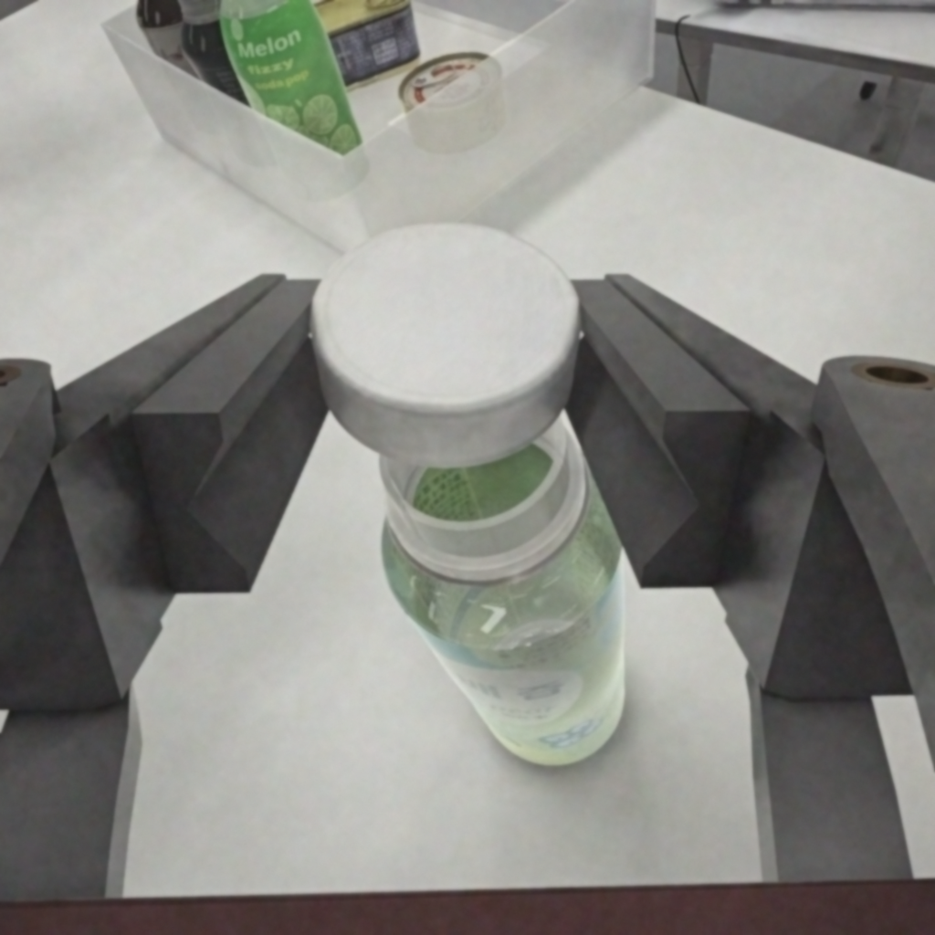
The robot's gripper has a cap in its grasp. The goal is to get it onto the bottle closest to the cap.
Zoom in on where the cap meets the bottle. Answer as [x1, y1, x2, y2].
[200, 170, 680, 650]
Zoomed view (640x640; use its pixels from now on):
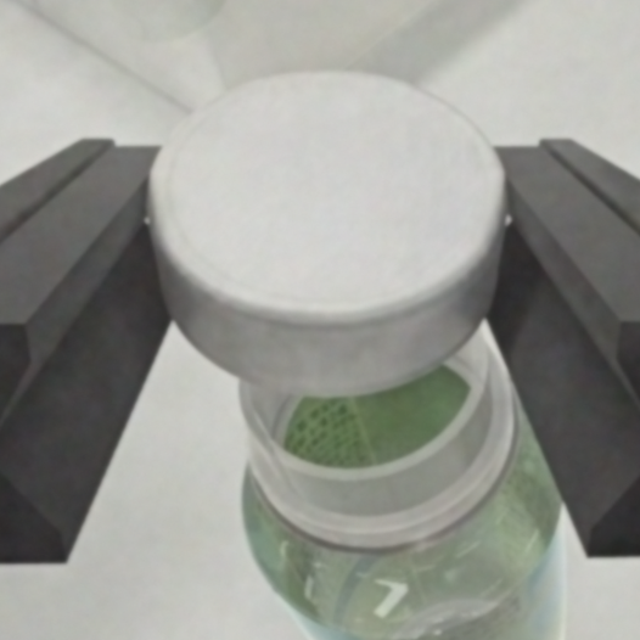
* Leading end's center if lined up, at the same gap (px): (330, 277)
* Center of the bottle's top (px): (360, 366)
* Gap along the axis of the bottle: 19 mm
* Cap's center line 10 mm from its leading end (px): (328, 197)
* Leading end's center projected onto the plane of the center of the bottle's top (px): (358, 349)
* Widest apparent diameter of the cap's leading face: 337 px
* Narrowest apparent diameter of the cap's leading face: 252 px

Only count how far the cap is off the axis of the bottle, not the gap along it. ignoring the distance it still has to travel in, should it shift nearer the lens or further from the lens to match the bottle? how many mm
nearer the lens, 3 mm

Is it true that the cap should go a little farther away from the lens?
No

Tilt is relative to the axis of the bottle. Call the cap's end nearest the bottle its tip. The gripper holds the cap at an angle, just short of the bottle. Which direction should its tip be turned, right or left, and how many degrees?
Right, 12 degrees

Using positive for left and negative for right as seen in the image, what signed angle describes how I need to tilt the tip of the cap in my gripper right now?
-12°
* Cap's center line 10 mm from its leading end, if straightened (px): (310, 200)
